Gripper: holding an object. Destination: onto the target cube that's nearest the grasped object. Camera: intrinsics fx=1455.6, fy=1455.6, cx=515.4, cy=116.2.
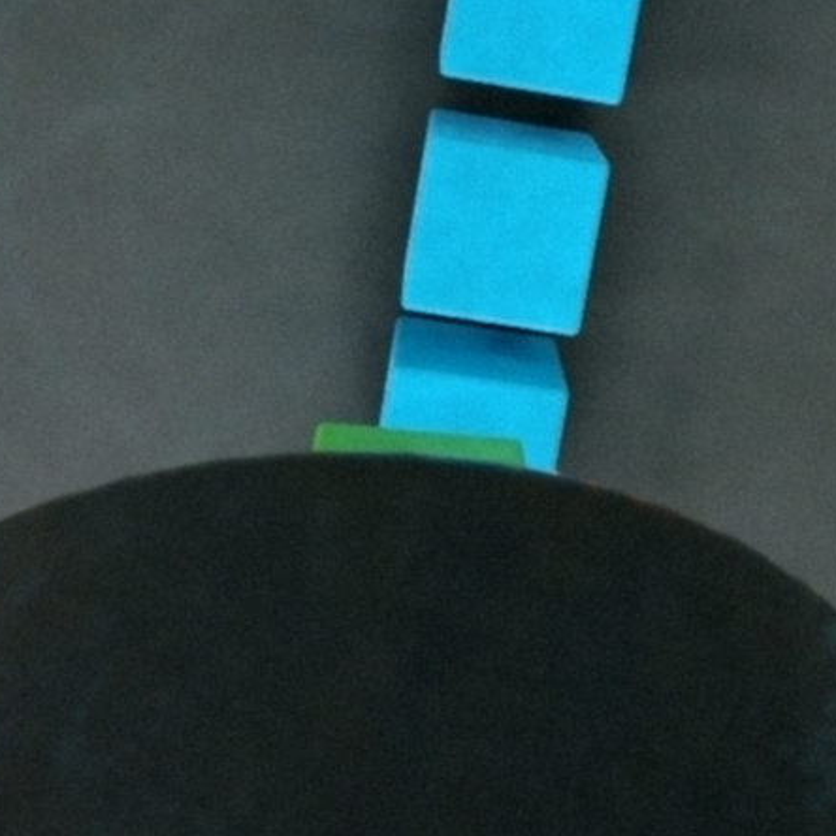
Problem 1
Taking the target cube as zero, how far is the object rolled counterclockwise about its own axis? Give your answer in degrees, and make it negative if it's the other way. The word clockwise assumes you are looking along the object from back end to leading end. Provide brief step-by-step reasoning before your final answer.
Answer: Across its leading end, its midline runs from [309, 517] to [512, 533]
Matched to the target cube, that would run from [310, 511] to [511, 539]
So it's rolled about 4° counterclockwise
Answer: 4
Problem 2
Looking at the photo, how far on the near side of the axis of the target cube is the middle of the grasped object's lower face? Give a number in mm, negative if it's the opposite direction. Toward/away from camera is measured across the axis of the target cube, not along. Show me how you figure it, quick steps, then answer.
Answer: Leading end at [411, 525], target cube at [467, 462]
Gap along the axis ≈ 30.5 mm
Pushed straight on, it lands at [415, 448]
Its miss has a component of 14.7 px to the near side
Scale that way ≈ 5.66 px/mm
Offset = 14.7 / 5.66 = 2.6 mm
Answer: 2.6
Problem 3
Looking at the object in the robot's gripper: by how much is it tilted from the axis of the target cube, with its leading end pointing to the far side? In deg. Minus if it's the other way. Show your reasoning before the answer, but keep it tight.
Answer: Leading end at [411, 525]
10 mm back along its center line: [410, 554]
If it were straight, that would be at [410, 556]
The difference has a component of 1.2 px to the near side
At about 6.7 px/mm, that's 1.2 / 6.7 = 0.2 mm
Its back end leans asin(0.2 / 10) = 1° that way, so its leading end points to the far side
Answer: 1
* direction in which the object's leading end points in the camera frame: [-0.05, -0.13, 0.99]
